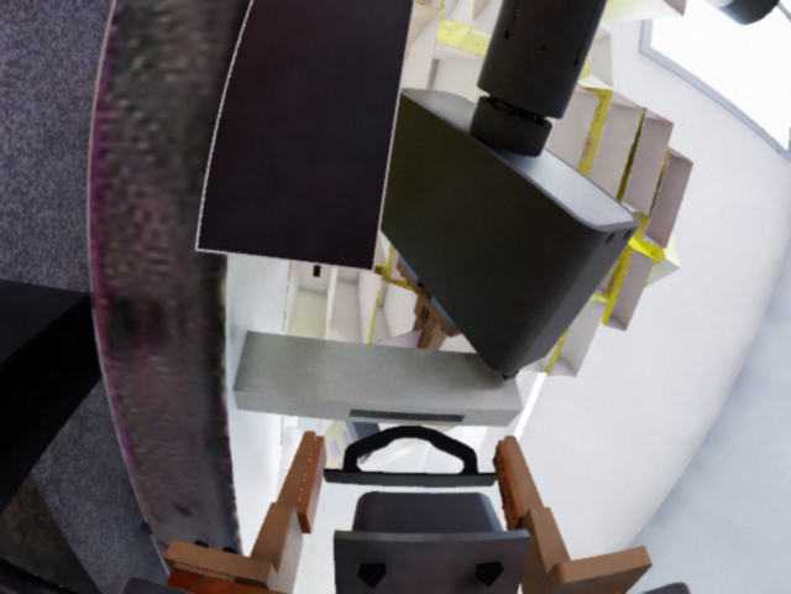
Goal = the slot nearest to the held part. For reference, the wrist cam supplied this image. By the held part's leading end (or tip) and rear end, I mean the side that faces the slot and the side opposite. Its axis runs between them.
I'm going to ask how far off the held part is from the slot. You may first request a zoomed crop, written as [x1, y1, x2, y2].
[280, 290, 580, 590]
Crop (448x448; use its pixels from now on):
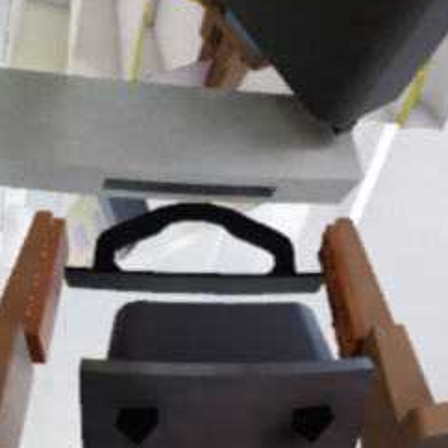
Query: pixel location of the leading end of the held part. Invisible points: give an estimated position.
[195, 204]
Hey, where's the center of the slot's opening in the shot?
[192, 189]
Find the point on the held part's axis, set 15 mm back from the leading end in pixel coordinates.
[195, 252]
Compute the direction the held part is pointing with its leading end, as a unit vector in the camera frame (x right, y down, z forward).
[0.03, -0.60, 0.80]
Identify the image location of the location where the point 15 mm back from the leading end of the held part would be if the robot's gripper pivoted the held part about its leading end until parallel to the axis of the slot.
[199, 255]
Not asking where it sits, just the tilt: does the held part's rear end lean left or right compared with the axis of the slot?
left
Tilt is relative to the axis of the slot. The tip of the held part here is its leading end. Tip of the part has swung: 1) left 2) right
2
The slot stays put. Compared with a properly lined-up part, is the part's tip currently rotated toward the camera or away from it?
The tip is rotated 8° away from the camera.
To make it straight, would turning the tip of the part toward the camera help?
Yes
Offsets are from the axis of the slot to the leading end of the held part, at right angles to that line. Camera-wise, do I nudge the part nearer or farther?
farther
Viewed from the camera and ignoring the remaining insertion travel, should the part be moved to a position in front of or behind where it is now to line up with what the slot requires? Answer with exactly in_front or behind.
behind
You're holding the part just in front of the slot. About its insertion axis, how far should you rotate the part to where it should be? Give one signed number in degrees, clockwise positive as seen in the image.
+11°
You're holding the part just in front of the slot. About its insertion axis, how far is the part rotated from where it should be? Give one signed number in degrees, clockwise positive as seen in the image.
-11°
